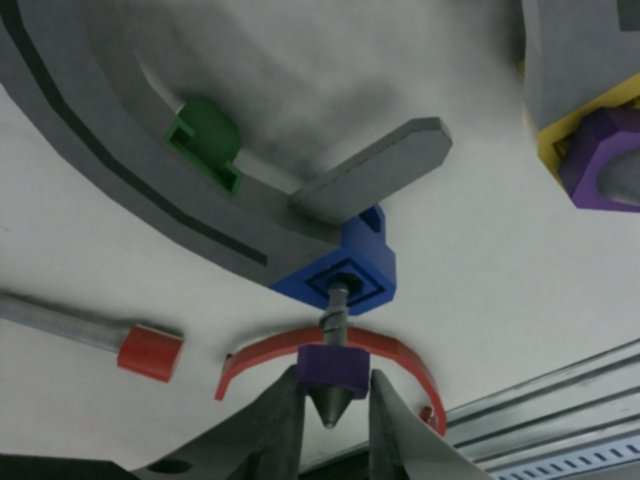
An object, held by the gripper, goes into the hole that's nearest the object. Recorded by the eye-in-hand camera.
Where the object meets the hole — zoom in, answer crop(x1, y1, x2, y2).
crop(280, 220, 420, 360)
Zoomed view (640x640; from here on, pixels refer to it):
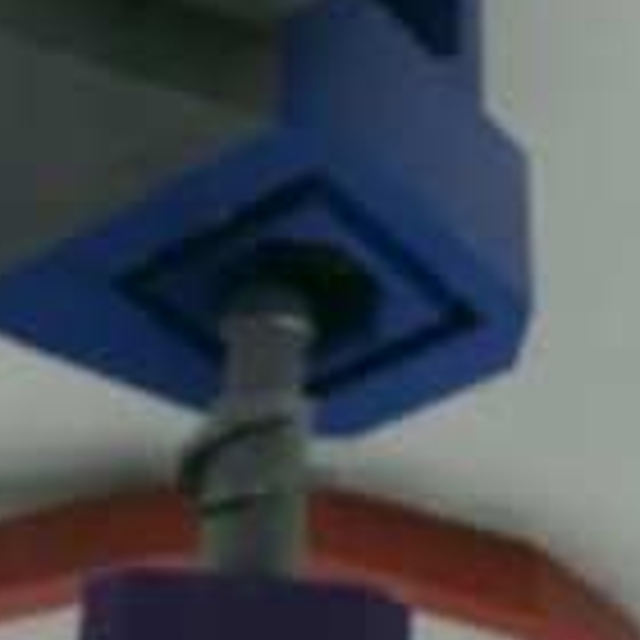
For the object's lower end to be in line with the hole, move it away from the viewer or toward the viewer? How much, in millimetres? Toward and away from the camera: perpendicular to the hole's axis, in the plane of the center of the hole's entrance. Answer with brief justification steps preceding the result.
Leading end at (269, 297), hole at (295, 302)
Gap along the axis ≈ 1.9 mm
Pushed straight in, it lands at (271, 278)
Its miss has a component of 22.1 px toward the viewer
Scale that way ≈ 8.9 px/mm
Offset = 22.1 / 8.9 = 2.5 mm
Answer: 2.5 mm away
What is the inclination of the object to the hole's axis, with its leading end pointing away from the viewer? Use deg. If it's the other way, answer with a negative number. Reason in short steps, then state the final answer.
Leading end at (269, 297)
20 mm back along its center line: (250, 569)
If it were straight, that would be at (249, 531)
The difference has a component of 49.8 px away from the viewer
At about 8.48 px/mm, that's 49.8 / 8.48 = 5.9 mm
Its rear end leans asin(5.9 / 20) = 17° that way, so its leading end points toward the viewer
Answer: -17
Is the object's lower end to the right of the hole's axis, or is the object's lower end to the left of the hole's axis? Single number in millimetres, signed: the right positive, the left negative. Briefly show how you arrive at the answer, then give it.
Leading end at (269, 297), hole at (295, 302)
Gap along the axis ≈ 1.9 mm
Pushed straight in, it lands at (271, 278)
Its miss has a component of 25.5 px to the left
Scale that way ≈ 13.62 px/mm
Offset = 25.5 / 13.62 = 1.9 mm
Answer: -1.9
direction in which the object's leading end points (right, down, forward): [0.08, -0.87, 0.48]
